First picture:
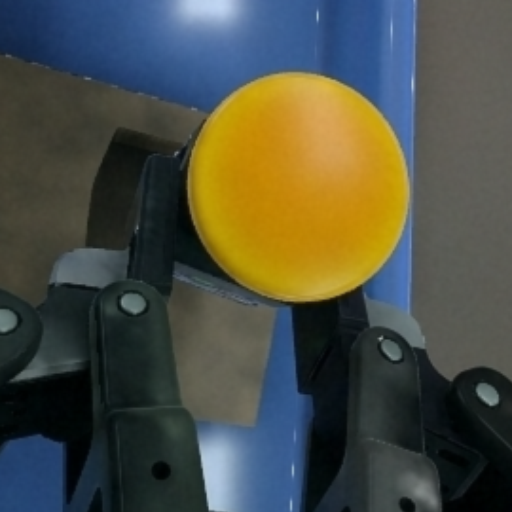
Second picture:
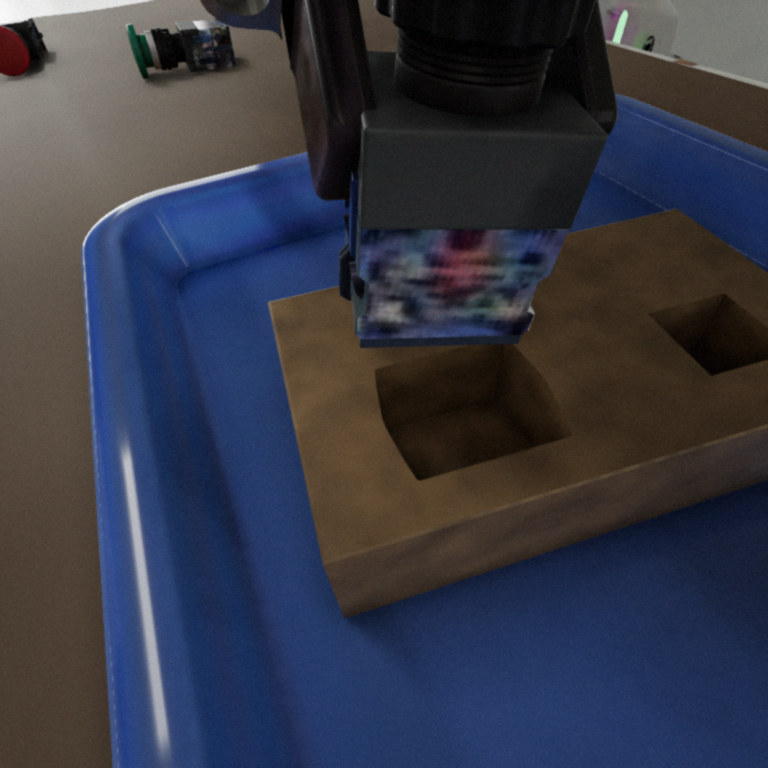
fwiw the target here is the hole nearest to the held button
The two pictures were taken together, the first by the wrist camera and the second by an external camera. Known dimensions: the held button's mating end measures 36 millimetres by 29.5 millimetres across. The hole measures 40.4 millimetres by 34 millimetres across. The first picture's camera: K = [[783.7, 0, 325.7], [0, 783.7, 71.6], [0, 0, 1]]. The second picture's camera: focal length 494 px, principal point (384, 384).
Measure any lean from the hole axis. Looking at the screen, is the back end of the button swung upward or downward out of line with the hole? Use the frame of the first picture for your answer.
upward
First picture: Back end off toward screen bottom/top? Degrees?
Toward screen top, 6°
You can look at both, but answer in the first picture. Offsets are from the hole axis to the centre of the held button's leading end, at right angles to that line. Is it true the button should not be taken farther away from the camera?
Yes
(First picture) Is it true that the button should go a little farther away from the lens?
No
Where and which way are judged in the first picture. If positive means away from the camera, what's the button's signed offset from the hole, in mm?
+4 mm
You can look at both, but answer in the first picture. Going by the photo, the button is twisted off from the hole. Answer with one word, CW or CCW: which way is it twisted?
CW
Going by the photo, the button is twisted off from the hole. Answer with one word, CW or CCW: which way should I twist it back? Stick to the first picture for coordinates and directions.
CCW
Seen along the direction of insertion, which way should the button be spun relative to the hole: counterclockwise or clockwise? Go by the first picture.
It should be spun counterclockwise.
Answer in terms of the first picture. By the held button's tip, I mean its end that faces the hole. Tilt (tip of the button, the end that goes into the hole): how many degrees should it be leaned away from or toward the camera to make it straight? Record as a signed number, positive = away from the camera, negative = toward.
-6°
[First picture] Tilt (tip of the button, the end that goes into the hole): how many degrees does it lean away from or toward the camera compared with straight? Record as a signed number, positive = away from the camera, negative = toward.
6°
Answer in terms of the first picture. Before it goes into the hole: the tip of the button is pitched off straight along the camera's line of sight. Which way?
Away from the lens
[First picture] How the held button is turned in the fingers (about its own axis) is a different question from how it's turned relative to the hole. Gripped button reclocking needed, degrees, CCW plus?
+10°
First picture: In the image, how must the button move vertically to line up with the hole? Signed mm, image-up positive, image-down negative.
+9 mm
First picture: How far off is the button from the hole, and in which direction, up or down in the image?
9 mm down
